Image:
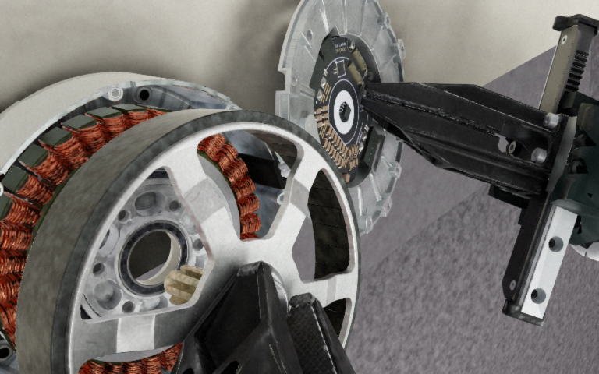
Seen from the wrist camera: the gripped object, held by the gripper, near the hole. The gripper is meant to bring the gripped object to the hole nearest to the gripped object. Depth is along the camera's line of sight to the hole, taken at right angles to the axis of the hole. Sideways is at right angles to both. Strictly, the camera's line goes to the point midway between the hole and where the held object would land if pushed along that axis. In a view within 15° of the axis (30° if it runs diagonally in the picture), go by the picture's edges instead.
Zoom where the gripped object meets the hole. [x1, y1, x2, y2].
[50, 160, 230, 340]
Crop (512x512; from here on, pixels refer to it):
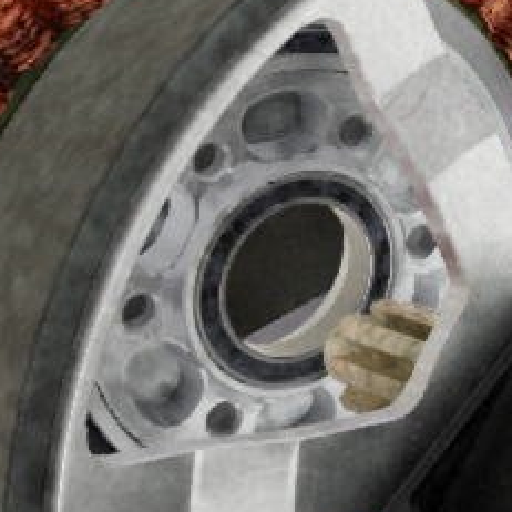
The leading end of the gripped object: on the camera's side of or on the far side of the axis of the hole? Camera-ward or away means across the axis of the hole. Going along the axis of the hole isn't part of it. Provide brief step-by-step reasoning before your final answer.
Leading end at [352, 348], hole at [300, 280]
Gap along the axis ≈ 14.1 mm
Pushed straight in, it lands at [273, 299]
Its miss has a component of 12.6 px towards the camera
Scale that way ≈ 8.85 px/mm
Offset = 12.6 / 8.85 = 1.4 mm
So: camera's side
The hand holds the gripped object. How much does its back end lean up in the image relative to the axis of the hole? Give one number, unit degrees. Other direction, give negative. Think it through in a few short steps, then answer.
Leading end at [352, 348]
10 mm back along its center line: [423, 373]
If it were straight, that would be at [415, 387]
The difference has a component of 16.2 px up in the image
At about 12.38 px/mm, that's 16.2 / 12.38 = 1.3 mm
Its back end leans asin(1.3 / 10) = 7° that way, so its leading end points down in the image
So: 7
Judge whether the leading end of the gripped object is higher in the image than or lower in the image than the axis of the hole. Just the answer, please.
lower
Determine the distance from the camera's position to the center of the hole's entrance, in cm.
16.6 cm
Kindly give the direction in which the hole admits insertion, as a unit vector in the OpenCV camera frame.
[-0.67, -0.21, 0.71]
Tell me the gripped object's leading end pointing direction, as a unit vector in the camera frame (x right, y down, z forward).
[-0.73, -0.10, 0.67]
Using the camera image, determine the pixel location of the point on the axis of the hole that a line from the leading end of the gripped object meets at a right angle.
[380, 328]
